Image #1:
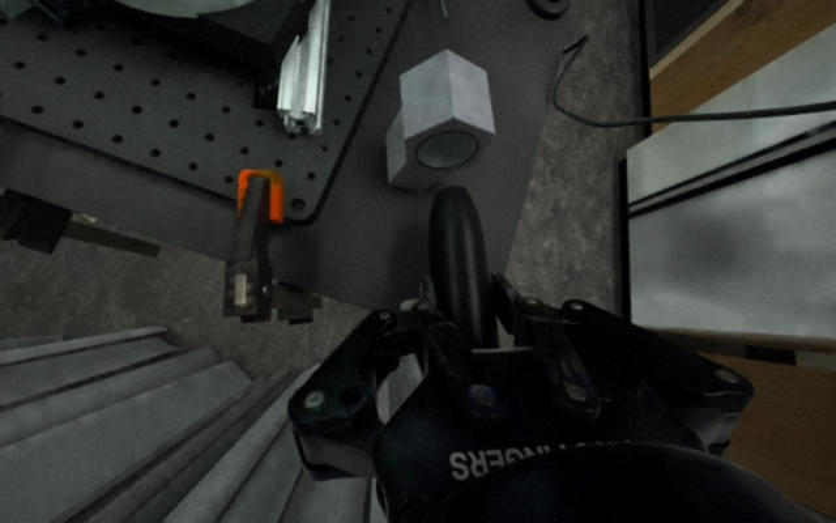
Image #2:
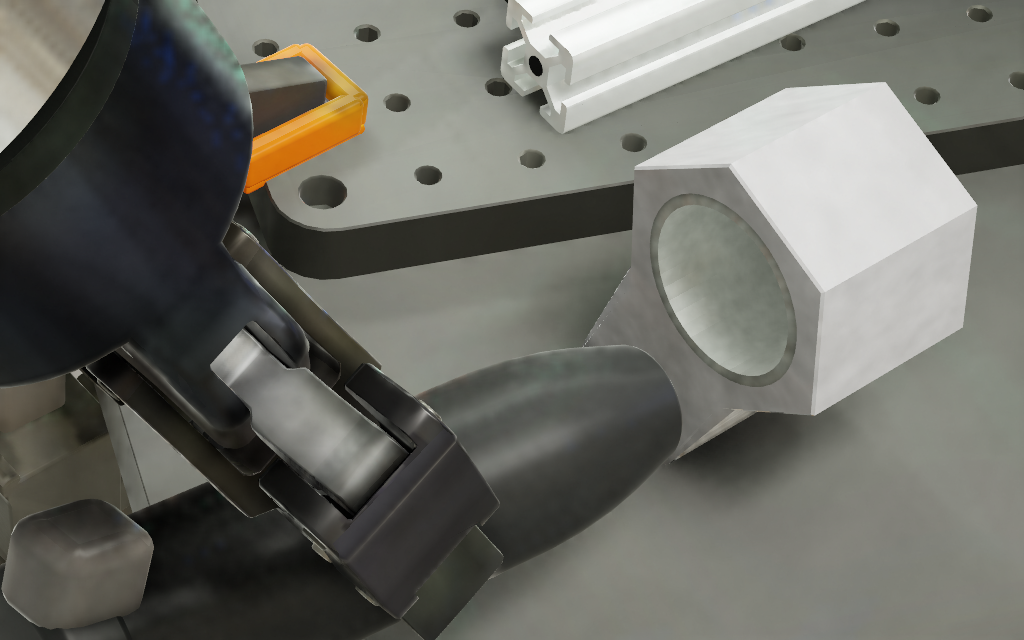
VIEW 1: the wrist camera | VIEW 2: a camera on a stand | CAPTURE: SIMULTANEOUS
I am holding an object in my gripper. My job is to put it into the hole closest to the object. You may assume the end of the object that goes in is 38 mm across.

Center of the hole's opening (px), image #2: (721, 291)
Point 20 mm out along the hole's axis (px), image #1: (449, 179)
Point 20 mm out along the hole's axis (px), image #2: (650, 330)
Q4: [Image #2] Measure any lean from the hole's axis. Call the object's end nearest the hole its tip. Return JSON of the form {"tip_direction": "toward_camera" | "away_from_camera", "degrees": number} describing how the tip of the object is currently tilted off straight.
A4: {"tip_direction": "away_from_camera", "degrees": 3.6}
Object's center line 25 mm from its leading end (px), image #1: (454, 226)
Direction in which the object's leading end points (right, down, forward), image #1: [-0.06, -0.96, 0.27]
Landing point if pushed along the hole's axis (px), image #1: (447, 163)
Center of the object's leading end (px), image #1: (451, 194)
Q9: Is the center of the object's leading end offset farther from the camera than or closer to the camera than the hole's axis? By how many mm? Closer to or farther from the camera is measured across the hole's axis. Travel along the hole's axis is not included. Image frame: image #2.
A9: 9 mm farther
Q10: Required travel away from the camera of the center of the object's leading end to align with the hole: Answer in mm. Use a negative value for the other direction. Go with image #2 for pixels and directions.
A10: -9
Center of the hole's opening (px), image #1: (446, 152)
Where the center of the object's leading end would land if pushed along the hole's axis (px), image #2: (727, 353)
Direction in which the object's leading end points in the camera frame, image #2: [0.76, -0.32, 0.56]
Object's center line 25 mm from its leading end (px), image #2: (553, 441)
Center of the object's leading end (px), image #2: (645, 400)
